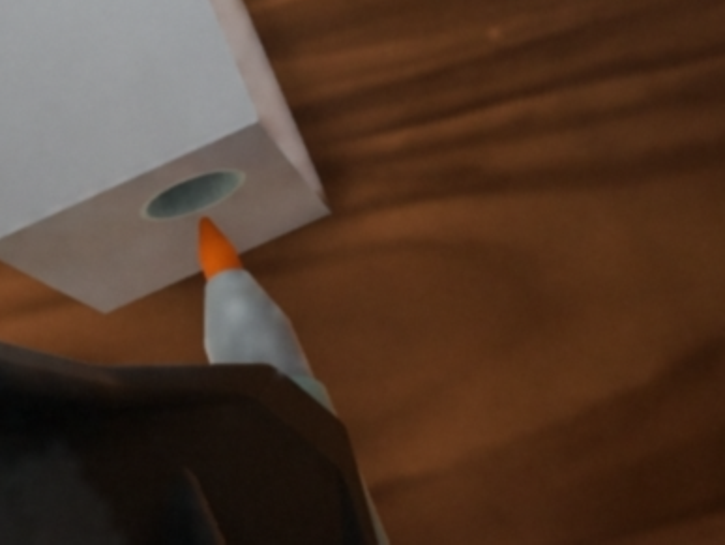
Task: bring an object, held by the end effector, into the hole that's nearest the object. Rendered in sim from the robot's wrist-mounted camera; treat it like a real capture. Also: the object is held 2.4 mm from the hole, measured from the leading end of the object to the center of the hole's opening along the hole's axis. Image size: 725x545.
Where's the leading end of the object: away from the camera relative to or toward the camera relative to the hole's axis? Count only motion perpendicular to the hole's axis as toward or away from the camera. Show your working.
Leading end at (202, 216), hole at (193, 195)
Gap along the axis ≈ 2.4 mm
Pushed straight in, it lands at (195, 198)
Its miss has a component of 3.9 px away from the camera
Scale that way ≈ 2.57 px/mm
Offset = 3.9 / 2.57 = 1.5 mm
=> Away

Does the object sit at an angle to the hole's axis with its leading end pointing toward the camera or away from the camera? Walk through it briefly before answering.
If it were straight, the object would be seen about 73° from end-on
It's seen about 59° from end-on
Its rear end leans 73 - 59 = 14° toward the camera, so its leading end points away from the camera
=> Away

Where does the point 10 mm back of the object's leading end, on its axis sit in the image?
(229, 286)

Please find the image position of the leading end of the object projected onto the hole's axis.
(200, 213)

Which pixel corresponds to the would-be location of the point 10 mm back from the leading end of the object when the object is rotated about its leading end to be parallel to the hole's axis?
(232, 293)

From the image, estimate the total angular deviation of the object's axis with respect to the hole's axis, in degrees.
14
